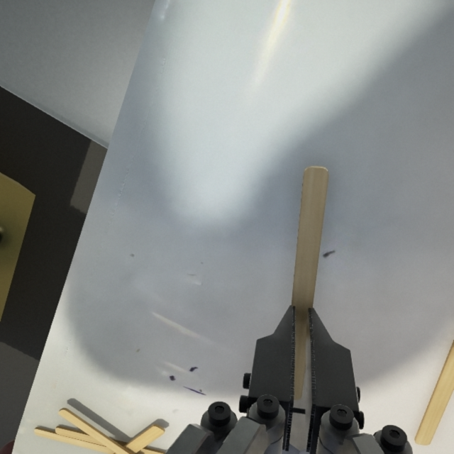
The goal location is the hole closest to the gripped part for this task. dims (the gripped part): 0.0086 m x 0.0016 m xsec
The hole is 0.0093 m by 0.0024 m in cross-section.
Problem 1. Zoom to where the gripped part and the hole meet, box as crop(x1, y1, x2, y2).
crop(250, 340, 350, 440)
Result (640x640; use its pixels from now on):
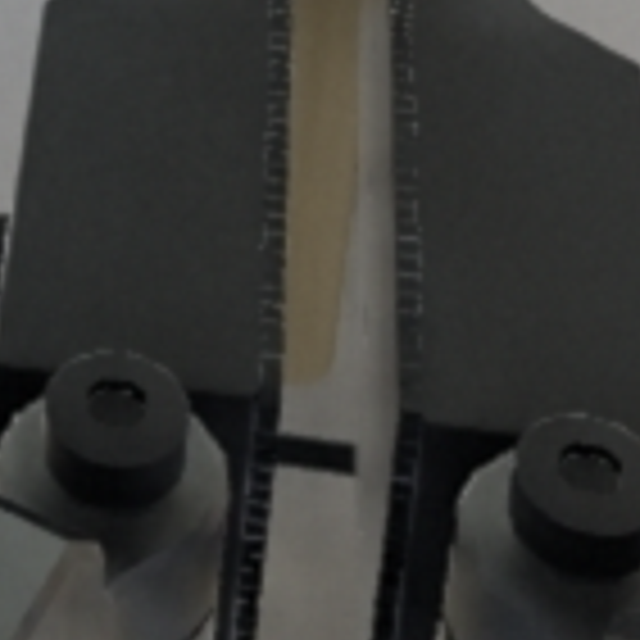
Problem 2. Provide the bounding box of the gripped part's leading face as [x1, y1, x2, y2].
[214, 356, 326, 388]
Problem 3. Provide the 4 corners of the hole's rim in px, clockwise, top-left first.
(266, 433), (393, 451), (392, 480), (264, 461)
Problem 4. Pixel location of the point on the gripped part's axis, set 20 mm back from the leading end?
(292, 169)
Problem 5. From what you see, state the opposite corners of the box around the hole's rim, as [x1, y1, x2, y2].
[264, 433, 393, 480]
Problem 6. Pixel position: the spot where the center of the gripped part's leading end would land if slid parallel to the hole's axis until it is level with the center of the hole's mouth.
(262, 438)
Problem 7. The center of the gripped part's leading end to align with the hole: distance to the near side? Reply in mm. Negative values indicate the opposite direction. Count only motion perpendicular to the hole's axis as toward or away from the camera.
0.3
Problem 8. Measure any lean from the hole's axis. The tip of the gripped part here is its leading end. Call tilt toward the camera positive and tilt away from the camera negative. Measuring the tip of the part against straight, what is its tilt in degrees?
+5°
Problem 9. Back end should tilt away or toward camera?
toward
